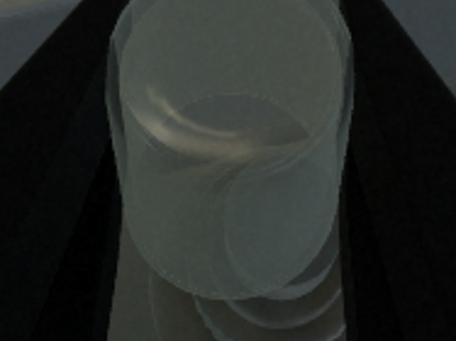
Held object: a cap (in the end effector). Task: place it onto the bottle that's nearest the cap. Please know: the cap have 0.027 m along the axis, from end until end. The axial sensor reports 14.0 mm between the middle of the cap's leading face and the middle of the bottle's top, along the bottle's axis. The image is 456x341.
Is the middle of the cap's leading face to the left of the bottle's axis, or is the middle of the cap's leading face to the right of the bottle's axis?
Left
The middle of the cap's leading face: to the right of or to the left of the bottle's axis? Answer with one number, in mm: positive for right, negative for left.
-5.9
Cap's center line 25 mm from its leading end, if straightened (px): (228, 123)
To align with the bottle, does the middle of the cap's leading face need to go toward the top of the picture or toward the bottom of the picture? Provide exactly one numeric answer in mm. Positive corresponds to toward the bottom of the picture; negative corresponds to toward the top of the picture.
+0.2
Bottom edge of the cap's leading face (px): (228, 302)
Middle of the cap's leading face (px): (230, 187)
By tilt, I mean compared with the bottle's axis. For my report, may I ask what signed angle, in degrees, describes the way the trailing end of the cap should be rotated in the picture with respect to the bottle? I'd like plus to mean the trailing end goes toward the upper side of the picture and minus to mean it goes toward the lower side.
-11°
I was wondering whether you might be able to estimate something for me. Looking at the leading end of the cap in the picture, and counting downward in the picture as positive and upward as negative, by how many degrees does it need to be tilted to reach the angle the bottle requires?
-11°
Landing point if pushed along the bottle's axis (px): (231, 213)
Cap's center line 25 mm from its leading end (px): (231, 65)
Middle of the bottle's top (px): (284, 215)
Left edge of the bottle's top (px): (222, 215)
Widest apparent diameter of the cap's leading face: 217 px
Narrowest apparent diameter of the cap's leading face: 212 px
